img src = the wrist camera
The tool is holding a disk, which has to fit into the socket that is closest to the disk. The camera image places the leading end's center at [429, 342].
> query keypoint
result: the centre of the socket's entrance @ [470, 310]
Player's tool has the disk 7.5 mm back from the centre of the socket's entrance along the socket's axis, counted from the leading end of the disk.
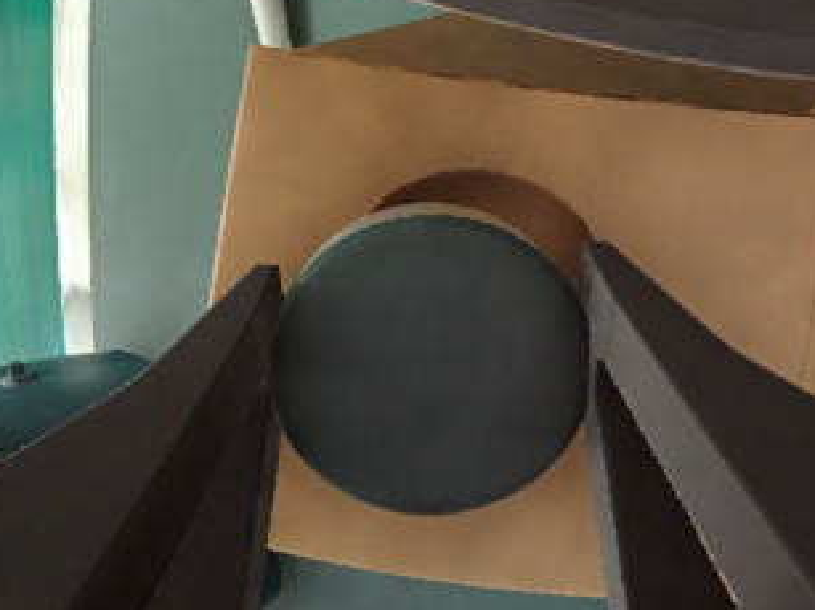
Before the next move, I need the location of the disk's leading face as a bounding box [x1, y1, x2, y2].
[283, 202, 574, 472]
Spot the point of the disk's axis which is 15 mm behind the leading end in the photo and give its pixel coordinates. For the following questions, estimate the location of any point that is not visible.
[431, 374]
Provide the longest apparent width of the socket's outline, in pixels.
289 px
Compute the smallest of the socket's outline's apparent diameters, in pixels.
271 px
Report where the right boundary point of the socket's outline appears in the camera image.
[615, 306]
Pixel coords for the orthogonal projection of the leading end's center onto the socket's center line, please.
[468, 321]
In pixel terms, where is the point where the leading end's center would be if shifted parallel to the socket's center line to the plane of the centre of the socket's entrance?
[433, 330]
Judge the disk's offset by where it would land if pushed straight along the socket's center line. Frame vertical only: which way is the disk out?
Toward the bottom
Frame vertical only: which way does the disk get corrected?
Toward the top
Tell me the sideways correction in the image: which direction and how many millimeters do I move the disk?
Right, 5 mm
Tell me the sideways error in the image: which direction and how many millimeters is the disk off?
Left, 5 mm
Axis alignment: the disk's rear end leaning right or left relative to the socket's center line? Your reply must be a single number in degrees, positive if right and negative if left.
+4.9
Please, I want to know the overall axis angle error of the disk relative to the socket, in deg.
4.9 degrees
